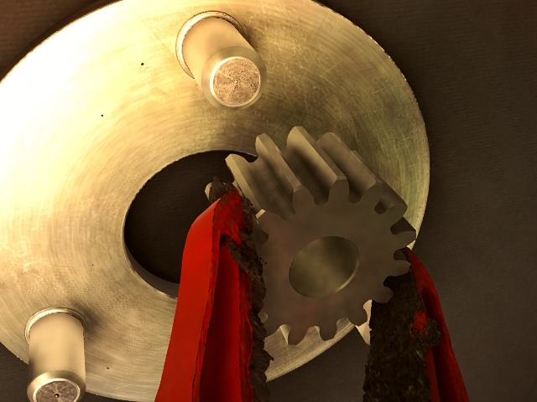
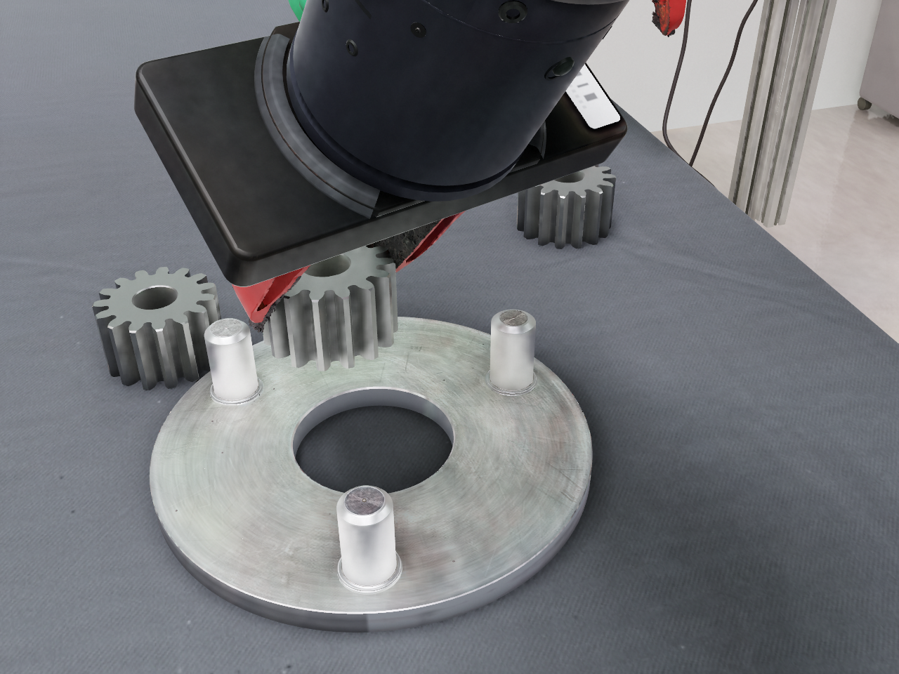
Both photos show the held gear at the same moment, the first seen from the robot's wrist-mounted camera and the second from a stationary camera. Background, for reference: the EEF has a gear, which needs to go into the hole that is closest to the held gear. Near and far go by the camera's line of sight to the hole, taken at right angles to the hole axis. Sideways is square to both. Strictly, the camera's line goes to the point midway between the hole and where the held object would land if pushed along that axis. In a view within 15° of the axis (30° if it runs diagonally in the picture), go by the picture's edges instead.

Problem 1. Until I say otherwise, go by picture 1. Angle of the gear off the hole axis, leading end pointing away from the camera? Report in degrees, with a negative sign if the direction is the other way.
0

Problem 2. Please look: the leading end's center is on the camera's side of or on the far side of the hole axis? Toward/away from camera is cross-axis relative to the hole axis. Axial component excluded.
Camera's side

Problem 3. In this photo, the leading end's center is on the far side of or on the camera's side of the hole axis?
Camera's side

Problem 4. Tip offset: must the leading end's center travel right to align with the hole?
No

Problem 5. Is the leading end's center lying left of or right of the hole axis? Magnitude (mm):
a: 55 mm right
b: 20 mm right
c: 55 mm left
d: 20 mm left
b

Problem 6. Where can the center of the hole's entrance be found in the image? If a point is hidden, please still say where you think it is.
[214, 230]

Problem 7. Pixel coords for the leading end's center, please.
[286, 207]

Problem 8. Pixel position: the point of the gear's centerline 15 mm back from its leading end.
[307, 240]

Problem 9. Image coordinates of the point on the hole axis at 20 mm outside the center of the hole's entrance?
[230, 271]

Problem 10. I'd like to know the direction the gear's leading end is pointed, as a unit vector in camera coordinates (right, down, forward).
[-0.29, -0.49, 0.82]

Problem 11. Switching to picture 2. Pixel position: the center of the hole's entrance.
[373, 437]

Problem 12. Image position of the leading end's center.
[331, 332]

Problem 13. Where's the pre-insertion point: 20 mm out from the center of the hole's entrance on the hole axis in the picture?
[370, 387]

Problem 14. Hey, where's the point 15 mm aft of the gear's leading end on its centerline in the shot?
[327, 292]

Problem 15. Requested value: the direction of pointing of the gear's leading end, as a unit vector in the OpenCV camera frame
[0.00, 0.83, 0.56]

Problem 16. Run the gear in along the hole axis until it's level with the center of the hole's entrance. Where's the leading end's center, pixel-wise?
[337, 396]

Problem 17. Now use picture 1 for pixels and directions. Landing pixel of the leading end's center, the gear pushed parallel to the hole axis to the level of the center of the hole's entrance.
[257, 160]

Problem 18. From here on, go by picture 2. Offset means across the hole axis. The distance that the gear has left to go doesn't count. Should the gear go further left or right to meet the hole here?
right

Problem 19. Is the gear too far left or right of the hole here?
left
